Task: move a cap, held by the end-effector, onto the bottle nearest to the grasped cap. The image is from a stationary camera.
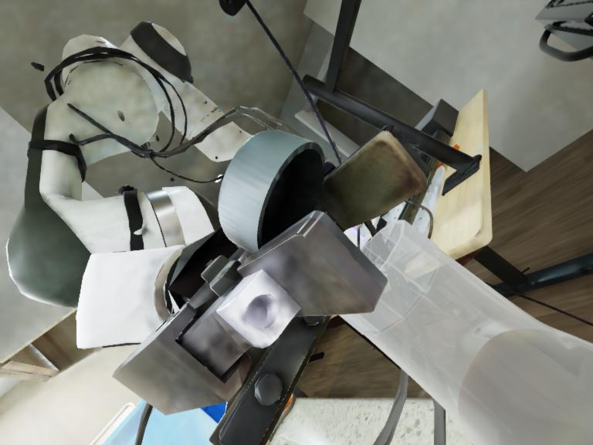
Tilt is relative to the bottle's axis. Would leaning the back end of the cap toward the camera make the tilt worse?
No

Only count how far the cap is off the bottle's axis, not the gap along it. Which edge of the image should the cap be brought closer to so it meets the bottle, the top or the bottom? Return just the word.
bottom

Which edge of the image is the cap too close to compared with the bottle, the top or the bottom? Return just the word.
top

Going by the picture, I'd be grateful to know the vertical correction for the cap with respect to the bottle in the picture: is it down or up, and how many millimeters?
Down, 0.7 mm

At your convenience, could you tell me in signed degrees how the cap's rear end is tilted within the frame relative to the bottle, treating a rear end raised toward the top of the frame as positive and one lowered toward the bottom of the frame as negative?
-14°

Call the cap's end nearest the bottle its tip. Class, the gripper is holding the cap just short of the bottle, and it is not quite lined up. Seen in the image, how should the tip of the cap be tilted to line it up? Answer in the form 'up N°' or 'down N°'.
down 14°

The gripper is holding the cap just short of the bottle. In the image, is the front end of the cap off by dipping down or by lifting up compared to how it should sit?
up
